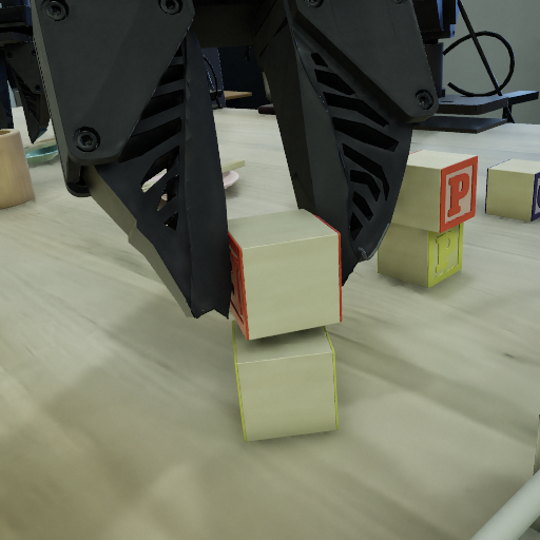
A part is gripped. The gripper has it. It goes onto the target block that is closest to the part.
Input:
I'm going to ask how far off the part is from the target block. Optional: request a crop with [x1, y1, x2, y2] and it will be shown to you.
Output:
[150, 180, 390, 420]
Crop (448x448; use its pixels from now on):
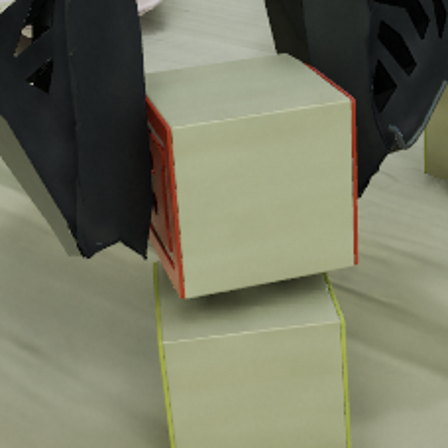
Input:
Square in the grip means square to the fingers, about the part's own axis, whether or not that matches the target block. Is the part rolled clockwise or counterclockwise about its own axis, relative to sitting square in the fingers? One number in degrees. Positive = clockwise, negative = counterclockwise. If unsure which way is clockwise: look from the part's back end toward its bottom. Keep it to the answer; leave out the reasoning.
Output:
7.6
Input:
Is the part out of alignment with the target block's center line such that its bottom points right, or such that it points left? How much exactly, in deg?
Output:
Left, 1.3°
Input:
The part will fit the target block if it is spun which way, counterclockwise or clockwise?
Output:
clockwise
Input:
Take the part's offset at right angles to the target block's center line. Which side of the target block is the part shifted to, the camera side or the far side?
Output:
The far side, 4 mm.
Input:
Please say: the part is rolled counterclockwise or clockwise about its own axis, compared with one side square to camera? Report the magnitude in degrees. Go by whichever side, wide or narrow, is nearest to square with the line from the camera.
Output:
Counterclockwise, 15.6°
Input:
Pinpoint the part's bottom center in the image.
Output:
(245, 246)
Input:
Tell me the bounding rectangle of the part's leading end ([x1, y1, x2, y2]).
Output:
[142, 200, 358, 300]
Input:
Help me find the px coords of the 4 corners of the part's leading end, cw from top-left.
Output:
(142, 228), (299, 200), (358, 266), (181, 300)
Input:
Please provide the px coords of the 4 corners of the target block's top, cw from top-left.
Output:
(151, 260), (315, 241), (345, 320), (157, 343)
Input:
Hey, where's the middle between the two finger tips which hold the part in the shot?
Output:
(262, 206)
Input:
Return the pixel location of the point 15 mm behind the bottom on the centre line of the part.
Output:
(240, 165)
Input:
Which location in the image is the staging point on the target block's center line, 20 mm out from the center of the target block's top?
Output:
(232, 181)
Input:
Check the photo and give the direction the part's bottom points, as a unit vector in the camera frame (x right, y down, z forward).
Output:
[0.06, 0.93, 0.37]
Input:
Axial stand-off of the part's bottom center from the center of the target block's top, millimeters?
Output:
6 mm
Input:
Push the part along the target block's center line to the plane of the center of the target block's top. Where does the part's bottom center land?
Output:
(248, 277)
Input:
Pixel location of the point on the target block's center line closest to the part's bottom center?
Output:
(239, 257)
